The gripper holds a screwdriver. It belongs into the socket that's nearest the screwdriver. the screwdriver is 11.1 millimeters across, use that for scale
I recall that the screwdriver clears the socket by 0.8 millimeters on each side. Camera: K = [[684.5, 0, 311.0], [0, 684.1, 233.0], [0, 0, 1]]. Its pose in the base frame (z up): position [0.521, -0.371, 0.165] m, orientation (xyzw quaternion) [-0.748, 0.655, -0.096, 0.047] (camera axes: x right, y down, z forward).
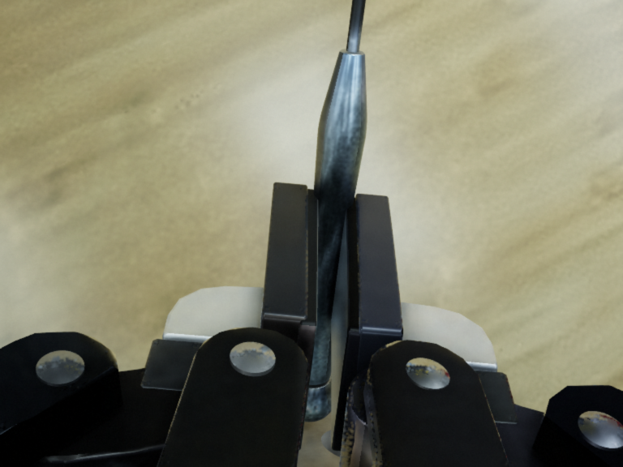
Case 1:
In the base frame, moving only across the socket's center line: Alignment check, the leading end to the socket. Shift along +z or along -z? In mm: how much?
+z, 6 mm
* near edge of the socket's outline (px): x=354, y=461
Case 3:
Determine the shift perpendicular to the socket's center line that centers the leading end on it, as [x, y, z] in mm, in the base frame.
[-2.2, -9.3, 5.6]
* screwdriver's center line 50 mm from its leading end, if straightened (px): x=347, y=140
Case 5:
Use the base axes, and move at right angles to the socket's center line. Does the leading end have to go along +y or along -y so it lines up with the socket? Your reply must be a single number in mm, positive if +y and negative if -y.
-9
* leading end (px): x=306, y=407
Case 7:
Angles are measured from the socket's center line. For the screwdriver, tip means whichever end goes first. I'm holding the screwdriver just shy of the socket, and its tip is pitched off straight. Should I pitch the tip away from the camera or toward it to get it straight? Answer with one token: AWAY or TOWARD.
TOWARD
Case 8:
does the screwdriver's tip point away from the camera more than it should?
yes
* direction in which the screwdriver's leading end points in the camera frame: [-0.10, 0.90, 0.43]
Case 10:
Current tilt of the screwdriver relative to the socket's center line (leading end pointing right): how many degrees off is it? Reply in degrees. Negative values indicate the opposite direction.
1
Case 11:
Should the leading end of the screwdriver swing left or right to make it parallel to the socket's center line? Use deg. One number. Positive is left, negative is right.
1
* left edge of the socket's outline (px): x=321, y=438
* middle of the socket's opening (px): x=356, y=444
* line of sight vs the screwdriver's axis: 50°
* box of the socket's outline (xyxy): [321, 428, 391, 462]
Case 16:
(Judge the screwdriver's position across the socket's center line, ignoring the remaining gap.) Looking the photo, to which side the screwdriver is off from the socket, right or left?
Left
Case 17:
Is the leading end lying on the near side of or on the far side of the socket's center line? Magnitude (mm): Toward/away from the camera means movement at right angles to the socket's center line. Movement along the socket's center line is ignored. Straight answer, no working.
far side, 5 mm
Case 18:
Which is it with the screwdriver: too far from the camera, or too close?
Too far from the camera, 5 mm.
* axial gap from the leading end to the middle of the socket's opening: 3 mm
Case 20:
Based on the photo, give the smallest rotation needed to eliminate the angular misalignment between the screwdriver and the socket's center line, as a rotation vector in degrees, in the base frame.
[1, 16, -2]
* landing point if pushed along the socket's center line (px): x=304, y=423
